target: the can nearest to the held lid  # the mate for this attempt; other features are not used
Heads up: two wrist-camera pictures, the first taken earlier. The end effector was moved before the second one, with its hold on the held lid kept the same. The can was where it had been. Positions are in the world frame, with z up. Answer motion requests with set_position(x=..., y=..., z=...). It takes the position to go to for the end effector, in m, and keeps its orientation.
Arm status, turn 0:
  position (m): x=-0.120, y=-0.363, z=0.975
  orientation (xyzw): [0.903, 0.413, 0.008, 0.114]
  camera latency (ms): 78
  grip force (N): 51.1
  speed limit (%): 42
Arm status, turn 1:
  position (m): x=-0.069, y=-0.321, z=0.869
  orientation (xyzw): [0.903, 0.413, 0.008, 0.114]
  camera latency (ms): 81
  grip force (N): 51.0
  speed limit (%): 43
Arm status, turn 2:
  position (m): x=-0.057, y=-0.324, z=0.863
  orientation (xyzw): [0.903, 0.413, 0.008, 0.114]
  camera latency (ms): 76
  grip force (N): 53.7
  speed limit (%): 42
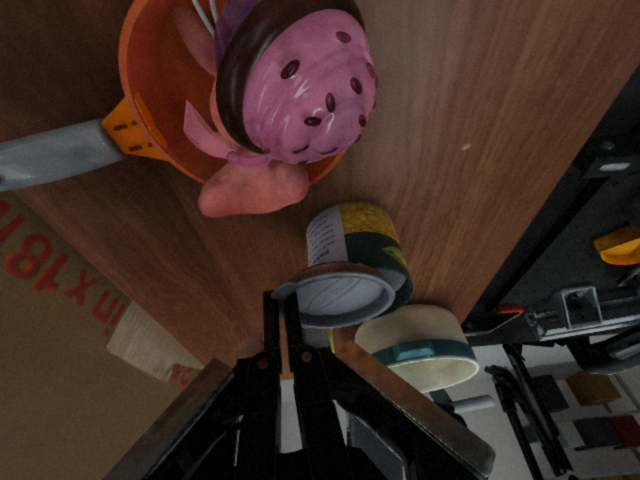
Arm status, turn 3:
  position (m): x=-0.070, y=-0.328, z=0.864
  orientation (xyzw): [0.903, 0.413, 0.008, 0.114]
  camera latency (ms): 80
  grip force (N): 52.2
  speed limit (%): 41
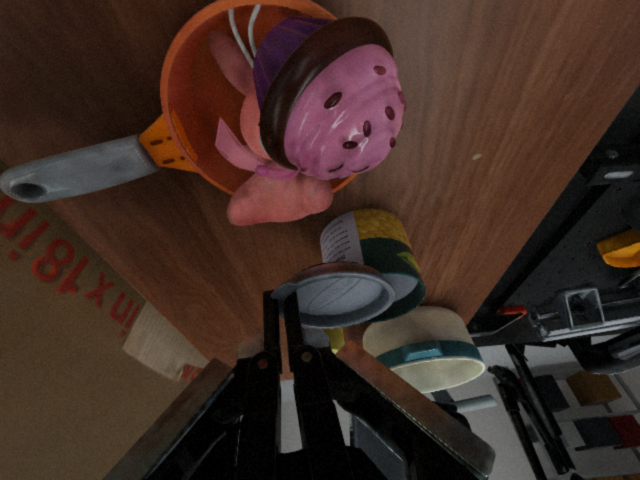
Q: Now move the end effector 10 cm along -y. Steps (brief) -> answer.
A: Now at x=-0.070, y=-0.328, z=0.864
Move by x=0.000, y=-0.100, z=0.000
x: -0.070 + 0.000 = -0.070
y: -0.328 - 0.100 = -0.428
z: 0.864 + 0.000 = 0.864
Answer: set_position(x=-0.070, y=-0.428, z=0.864)

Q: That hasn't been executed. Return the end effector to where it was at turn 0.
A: set_position(x=-0.120, y=-0.363, z=0.975)

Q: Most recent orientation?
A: [0.903, 0.413, 0.008, 0.114]
